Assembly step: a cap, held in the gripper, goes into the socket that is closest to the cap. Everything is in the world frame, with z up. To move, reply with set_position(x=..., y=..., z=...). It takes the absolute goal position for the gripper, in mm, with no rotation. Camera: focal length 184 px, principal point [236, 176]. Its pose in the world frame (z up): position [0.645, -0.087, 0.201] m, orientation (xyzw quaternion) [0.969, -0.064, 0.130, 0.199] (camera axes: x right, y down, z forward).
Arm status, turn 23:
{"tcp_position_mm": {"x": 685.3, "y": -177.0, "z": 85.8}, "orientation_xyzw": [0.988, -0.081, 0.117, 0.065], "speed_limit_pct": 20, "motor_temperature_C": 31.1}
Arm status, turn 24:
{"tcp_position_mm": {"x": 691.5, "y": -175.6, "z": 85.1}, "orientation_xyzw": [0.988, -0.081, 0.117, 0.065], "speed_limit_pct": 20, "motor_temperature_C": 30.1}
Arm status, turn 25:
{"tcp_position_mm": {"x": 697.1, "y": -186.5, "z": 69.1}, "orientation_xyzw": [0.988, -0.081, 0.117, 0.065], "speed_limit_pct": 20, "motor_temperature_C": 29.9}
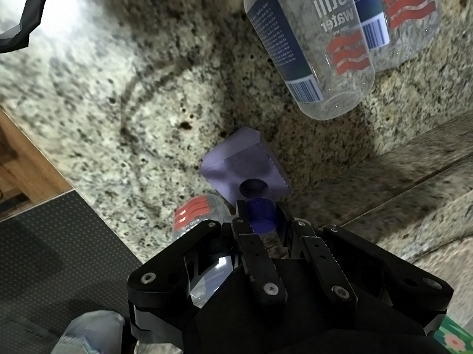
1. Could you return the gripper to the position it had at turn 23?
set_position(x=685.3, y=-177.0, z=85.8)
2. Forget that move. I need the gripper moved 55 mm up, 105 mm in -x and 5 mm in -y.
set_position(x=592.1, y=-191.5, z=124.1)
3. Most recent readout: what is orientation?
[0.988, -0.081, 0.117, 0.065]
